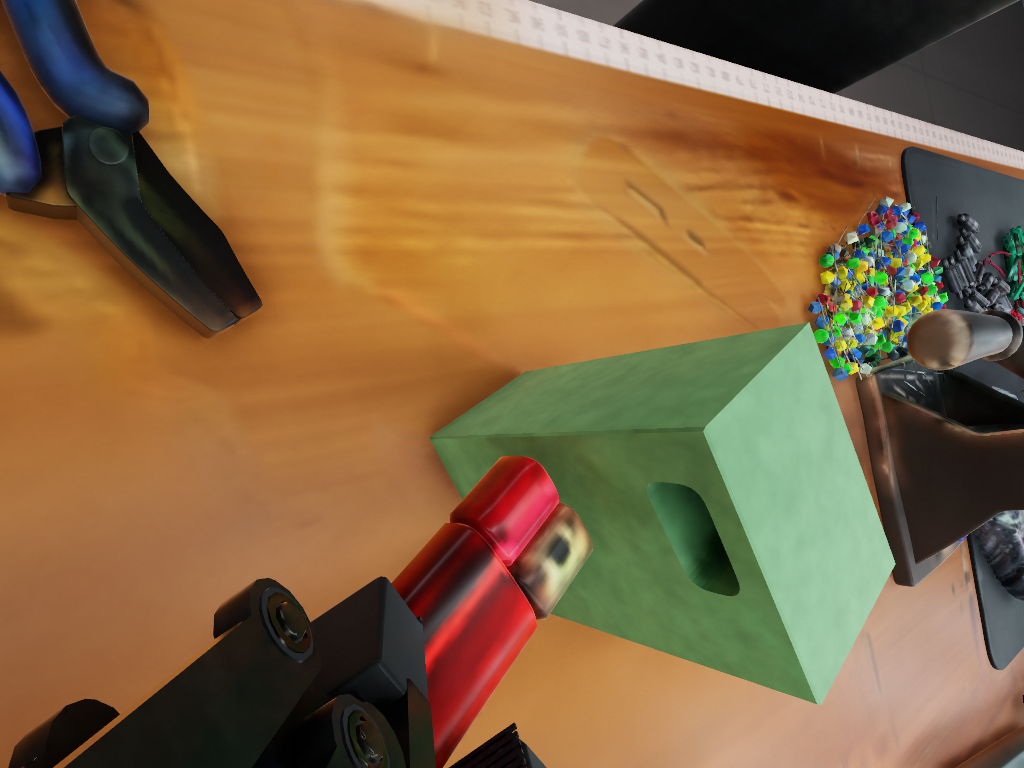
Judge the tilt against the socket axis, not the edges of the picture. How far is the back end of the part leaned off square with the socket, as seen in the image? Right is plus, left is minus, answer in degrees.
9°

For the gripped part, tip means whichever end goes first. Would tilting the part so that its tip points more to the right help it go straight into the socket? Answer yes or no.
yes

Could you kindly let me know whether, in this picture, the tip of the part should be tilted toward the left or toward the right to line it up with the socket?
The tip should be tilted toward the right.

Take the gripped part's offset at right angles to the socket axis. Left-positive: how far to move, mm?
-20 mm
